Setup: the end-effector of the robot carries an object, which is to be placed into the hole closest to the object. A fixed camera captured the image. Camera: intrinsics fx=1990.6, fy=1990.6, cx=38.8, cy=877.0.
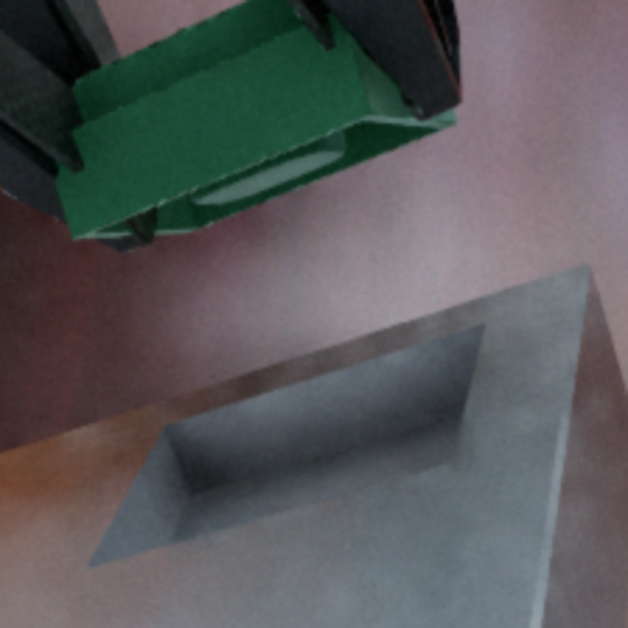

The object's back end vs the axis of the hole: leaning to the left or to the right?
Right

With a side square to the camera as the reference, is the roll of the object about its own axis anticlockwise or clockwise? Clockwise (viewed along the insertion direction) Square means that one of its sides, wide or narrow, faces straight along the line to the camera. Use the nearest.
Clockwise

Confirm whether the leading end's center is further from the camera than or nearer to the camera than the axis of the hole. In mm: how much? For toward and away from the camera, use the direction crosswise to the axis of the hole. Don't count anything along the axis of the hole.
15.8 mm further

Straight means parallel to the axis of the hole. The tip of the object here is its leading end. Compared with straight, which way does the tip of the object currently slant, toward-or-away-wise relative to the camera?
Toward the camera

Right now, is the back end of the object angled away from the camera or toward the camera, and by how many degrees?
Away from the camera, 18 degrees
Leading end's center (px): (270, 179)
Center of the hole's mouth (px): (292, 442)
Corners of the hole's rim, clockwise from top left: (164, 425), (486, 322), (451, 463), (84, 569)
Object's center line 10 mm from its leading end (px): (240, 79)
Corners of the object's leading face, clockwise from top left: (71, 239), (371, 114), (459, 123), (189, 233)
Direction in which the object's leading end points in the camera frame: [0.32, 0.93, 0.17]
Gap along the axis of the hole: 20.9 mm
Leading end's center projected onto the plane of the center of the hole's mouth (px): (339, 372)
